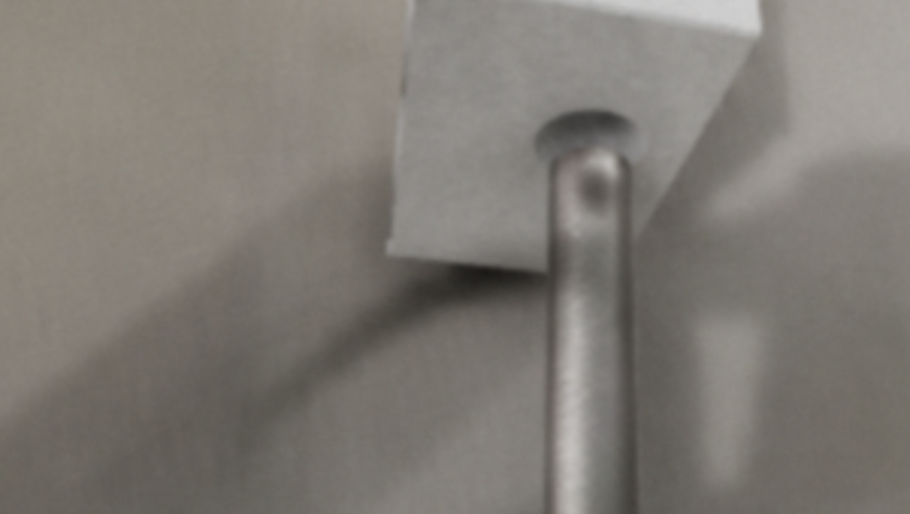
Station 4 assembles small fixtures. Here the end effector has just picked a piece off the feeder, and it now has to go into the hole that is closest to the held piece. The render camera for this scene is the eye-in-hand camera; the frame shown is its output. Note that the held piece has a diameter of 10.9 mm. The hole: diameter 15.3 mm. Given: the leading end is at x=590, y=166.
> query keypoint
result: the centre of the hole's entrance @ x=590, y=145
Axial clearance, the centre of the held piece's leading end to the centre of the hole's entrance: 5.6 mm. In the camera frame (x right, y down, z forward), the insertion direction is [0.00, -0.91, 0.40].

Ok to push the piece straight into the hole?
Not yet. Swing the piece's rear end 3° towards the camera, pivoting on its leading end. Shift the piece 3.2 mm away from the camera. Then guide it straight in.
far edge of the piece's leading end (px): x=590, y=188
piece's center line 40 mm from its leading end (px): x=591, y=469
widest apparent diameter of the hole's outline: 113 px
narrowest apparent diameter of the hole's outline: 67 px
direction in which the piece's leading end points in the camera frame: [0.00, -0.93, 0.36]
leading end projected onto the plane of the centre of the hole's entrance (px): x=590, y=131
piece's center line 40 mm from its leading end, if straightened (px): x=591, y=465
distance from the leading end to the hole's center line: 3.2 mm
